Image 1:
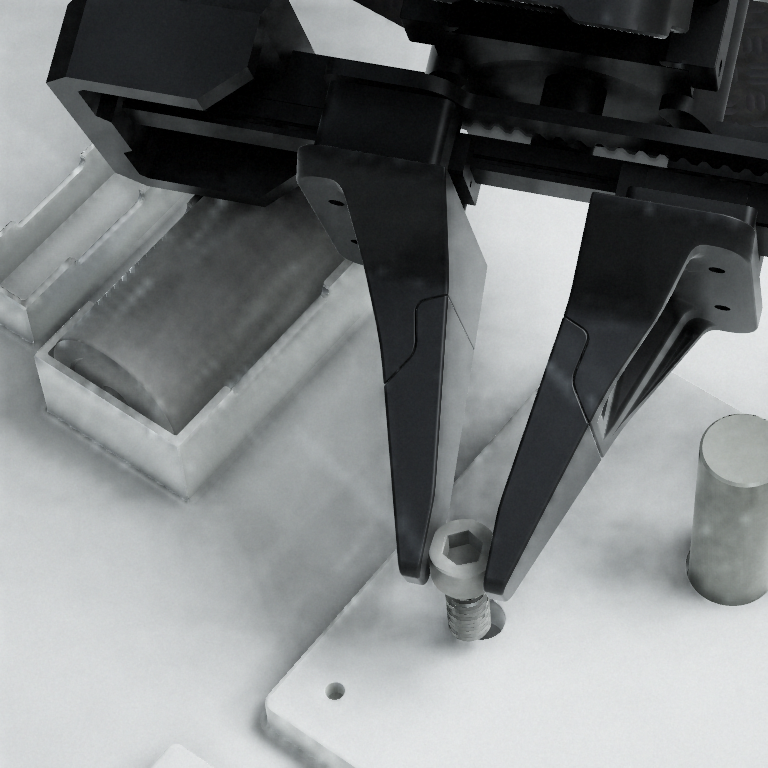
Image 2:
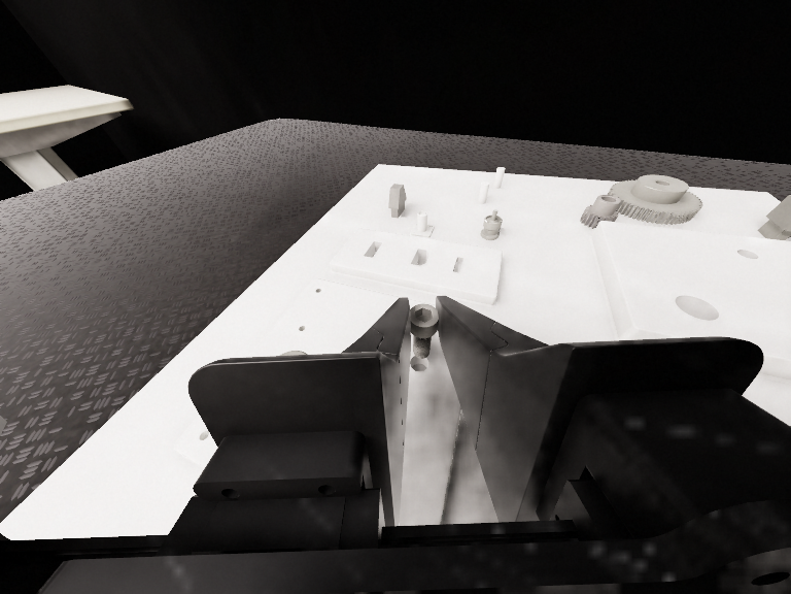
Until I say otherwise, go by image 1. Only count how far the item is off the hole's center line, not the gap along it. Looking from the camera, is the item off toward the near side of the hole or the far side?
Near side
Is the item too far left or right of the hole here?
left
